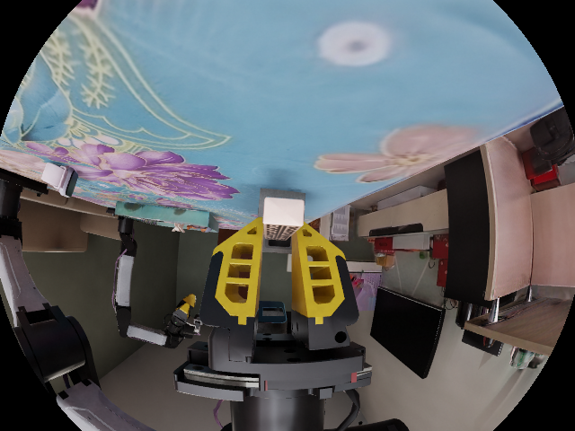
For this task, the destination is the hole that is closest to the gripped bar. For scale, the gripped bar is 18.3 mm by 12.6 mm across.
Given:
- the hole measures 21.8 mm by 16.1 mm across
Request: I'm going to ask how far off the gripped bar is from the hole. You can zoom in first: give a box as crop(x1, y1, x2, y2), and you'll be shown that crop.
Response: crop(230, 180, 330, 280)
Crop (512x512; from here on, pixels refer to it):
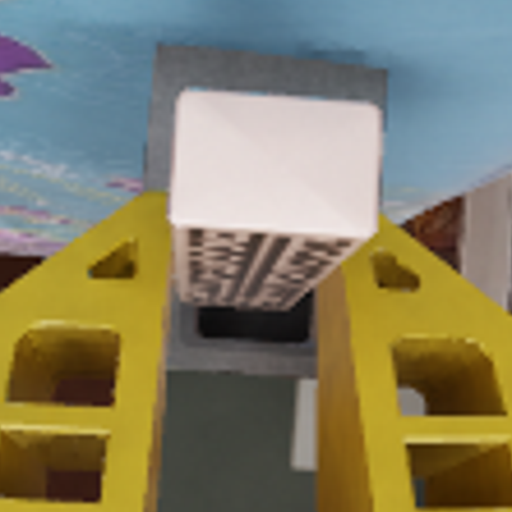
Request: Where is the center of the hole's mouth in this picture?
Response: (261, 294)
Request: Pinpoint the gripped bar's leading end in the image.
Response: (235, 268)
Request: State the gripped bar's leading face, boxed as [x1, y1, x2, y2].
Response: [178, 227, 292, 310]
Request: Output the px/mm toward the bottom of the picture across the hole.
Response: 6.0
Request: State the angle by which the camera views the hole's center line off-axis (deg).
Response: 3
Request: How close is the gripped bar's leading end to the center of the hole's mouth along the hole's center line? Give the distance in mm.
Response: Unclear when looking along the axis: roughly 3 to 21 mm. A look from the side would help.
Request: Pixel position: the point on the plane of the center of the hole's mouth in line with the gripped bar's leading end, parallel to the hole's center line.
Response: (235, 270)
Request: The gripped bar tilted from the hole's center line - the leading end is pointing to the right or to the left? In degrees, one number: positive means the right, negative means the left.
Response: -2
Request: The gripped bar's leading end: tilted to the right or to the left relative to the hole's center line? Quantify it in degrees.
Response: 2° left
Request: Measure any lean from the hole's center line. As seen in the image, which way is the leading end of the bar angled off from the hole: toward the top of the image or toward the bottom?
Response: bottom
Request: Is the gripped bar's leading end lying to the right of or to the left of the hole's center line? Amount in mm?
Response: 4.3 mm left
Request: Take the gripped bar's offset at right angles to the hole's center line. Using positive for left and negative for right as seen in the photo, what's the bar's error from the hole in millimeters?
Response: +4.3 mm
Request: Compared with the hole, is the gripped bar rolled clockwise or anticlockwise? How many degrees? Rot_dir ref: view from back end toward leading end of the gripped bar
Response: 1° anticlockwise
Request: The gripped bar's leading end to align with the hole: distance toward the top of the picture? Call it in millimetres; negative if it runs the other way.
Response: -4.0
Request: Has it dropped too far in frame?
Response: No
